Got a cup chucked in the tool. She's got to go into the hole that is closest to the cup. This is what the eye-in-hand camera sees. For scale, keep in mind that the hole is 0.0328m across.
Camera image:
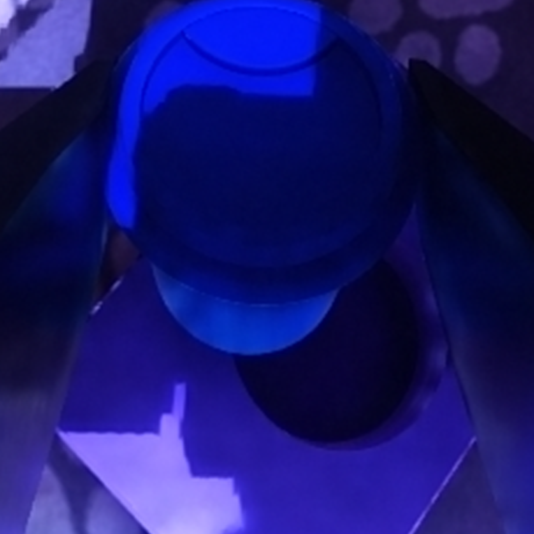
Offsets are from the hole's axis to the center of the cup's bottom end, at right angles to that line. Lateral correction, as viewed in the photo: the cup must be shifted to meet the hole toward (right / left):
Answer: Right
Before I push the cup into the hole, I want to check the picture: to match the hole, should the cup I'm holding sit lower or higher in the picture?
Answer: lower
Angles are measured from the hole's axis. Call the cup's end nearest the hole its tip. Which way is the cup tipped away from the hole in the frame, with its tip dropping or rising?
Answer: dropping
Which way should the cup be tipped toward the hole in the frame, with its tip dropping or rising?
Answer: rising
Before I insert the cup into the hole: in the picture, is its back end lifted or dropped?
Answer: Lifted
